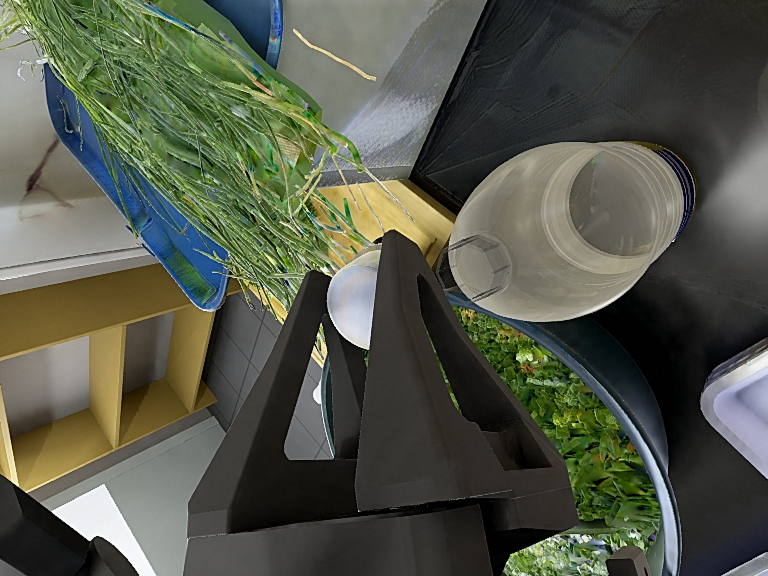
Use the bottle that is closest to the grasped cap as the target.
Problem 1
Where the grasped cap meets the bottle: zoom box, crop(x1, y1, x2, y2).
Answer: crop(260, 180, 520, 440)
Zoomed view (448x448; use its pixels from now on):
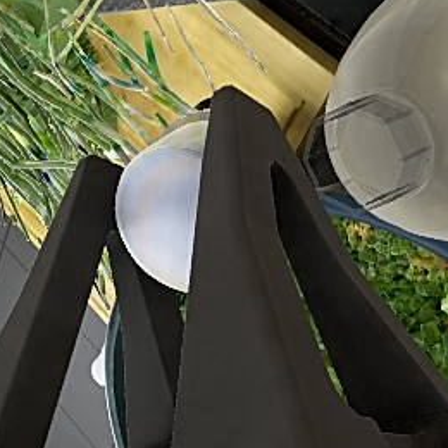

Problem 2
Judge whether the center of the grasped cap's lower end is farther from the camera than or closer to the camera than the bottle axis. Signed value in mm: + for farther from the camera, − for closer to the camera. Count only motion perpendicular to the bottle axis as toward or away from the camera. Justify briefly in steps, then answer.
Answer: Leading end at (222,188), bottle at (350,160)
Gap along the axis ≈ 33.6 mm
Pushed straight on, it lands at (312,152)
Its miss has a component of 32.6 px farther from the camera
Scale that way ≈ 3.71 px/mm
Offset = 32.6 / 3.71 = 8.8 mm
=> 8.8

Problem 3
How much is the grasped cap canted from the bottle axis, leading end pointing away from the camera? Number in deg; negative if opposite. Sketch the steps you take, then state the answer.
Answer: If it were straight, the grasped cap would be seen about 42° from end-on
It's seen about 31° from end-on
Its back end leans 42 - 31 = 11° closer to the camera, so its leading end points farther from the camera
=> 11

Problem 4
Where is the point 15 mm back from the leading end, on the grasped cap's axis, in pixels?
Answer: (190,216)

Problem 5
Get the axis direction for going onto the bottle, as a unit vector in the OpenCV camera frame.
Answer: [0.63, -0.24, 0.74]

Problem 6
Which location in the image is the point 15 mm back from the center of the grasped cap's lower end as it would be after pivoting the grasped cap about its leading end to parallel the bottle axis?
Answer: (172,208)

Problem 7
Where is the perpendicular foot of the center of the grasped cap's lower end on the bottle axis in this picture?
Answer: (264,199)

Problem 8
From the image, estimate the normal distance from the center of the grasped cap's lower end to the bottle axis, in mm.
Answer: 10.1 mm
